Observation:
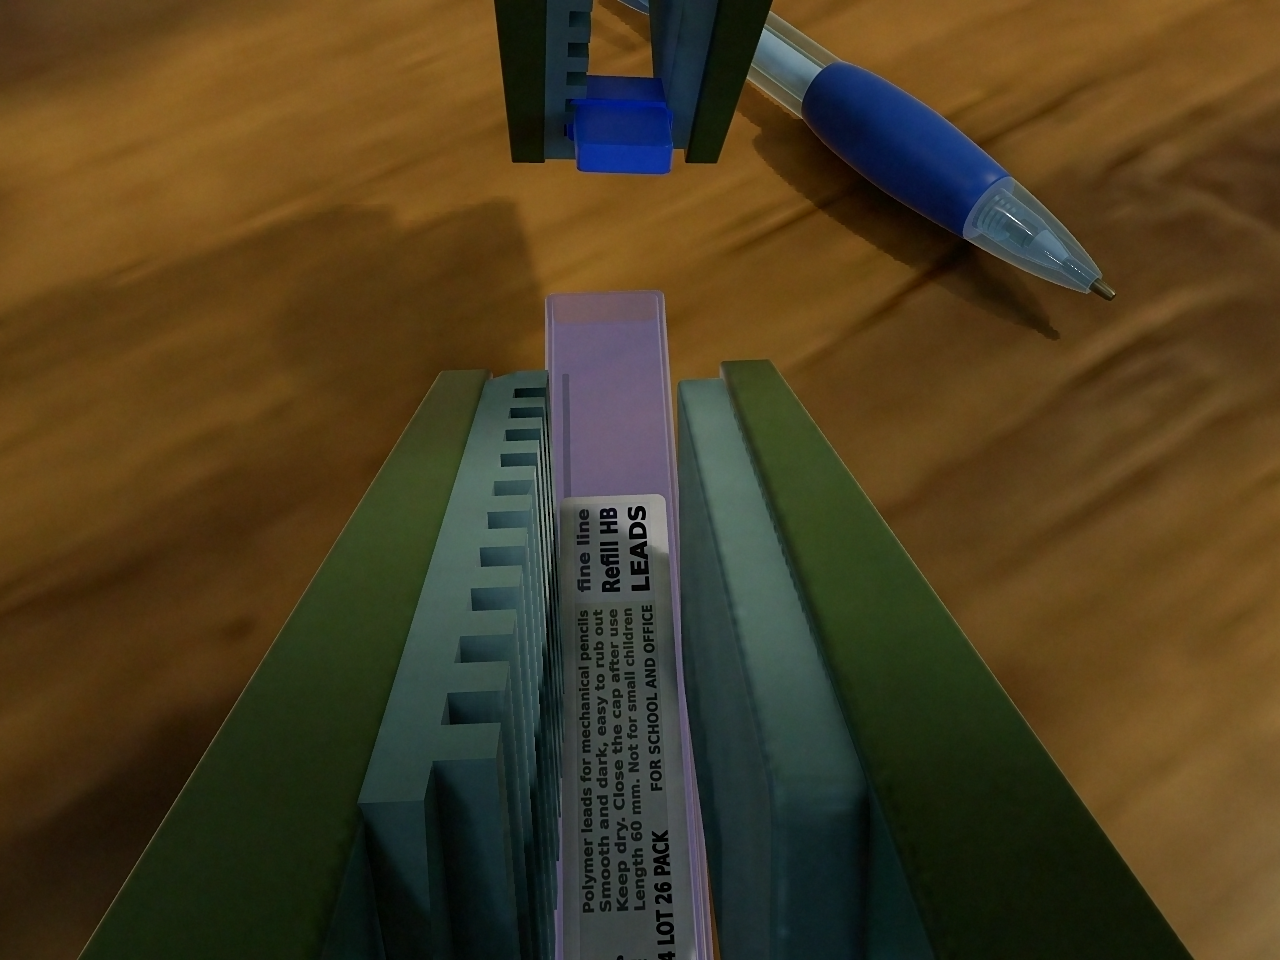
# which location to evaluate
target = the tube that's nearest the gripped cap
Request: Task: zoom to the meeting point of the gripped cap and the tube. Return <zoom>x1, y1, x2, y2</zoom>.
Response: <zoom>440, 0, 810, 370</zoom>
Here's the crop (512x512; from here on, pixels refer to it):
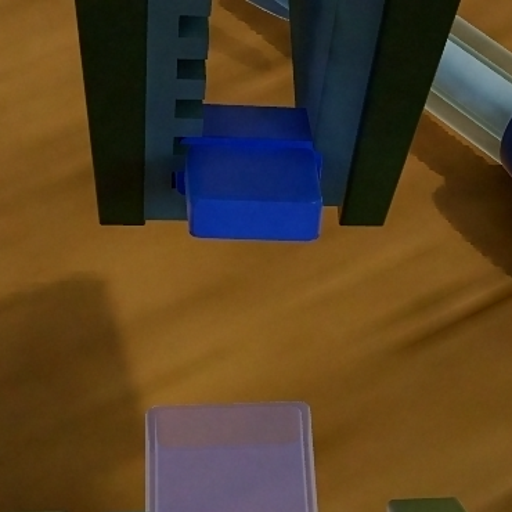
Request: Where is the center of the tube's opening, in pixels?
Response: (228, 427)
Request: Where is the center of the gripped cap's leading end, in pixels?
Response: (256, 220)
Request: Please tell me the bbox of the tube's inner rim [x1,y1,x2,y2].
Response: [154, 404, 301, 448]
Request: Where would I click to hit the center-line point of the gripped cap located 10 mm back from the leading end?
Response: (247, 150)
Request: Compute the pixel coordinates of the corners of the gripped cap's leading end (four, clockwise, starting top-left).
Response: (190, 195), (324, 200), (319, 245), (188, 240)
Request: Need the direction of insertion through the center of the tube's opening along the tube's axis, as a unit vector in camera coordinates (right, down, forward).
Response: [0.04, 0.84, -0.55]
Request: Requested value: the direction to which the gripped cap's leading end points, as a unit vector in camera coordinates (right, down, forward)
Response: [0.08, 0.71, -0.70]
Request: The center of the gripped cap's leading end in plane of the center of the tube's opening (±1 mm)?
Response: no
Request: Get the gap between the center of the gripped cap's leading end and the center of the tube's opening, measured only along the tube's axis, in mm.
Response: 16.6
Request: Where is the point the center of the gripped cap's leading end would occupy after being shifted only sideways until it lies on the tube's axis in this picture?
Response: (222, 250)
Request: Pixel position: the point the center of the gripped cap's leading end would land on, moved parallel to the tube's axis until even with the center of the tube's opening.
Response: (265, 398)
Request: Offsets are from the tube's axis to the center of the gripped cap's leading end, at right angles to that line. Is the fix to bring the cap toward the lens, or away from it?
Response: Away from the lens, 2.6 mm.
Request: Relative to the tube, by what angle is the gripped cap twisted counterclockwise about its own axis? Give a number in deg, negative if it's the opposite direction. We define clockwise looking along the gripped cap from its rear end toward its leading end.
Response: 6
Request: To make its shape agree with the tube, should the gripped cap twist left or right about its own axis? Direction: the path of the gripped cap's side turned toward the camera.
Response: left
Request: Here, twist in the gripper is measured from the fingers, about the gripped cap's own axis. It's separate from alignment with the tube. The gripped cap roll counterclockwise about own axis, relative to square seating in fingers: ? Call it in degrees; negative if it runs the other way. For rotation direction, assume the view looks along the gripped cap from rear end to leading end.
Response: 1
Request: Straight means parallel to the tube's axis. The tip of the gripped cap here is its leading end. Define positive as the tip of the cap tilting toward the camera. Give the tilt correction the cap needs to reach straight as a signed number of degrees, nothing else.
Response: -11
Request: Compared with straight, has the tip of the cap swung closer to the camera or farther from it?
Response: closer
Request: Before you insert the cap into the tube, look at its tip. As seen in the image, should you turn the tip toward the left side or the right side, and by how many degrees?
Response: The left side, 2 degrees
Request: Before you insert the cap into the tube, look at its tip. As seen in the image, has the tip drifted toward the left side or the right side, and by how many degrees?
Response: The right side, 2 degrees
